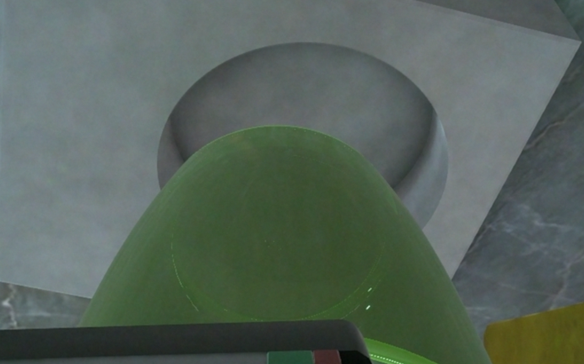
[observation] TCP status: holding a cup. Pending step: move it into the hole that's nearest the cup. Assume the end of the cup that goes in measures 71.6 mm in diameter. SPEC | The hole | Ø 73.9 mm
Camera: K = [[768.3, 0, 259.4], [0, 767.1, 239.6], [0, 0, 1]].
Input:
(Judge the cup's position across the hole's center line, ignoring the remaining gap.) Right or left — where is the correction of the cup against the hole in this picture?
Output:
Right
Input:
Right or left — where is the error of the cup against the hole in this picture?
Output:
Left
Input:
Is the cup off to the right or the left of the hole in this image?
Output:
The left
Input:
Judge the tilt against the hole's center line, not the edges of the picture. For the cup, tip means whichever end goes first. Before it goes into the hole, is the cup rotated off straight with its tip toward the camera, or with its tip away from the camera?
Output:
It's rotated with its tip away from the camera.
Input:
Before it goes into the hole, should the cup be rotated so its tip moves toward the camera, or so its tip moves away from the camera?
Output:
It should be rotated so its tip moves toward the camera.
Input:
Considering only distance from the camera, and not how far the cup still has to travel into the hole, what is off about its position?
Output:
It is too far from the camera
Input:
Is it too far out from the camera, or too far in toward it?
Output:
Too far out from the camera, 11.7 mm.
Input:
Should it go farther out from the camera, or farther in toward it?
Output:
Farther in toward the camera, 11.7 mm.
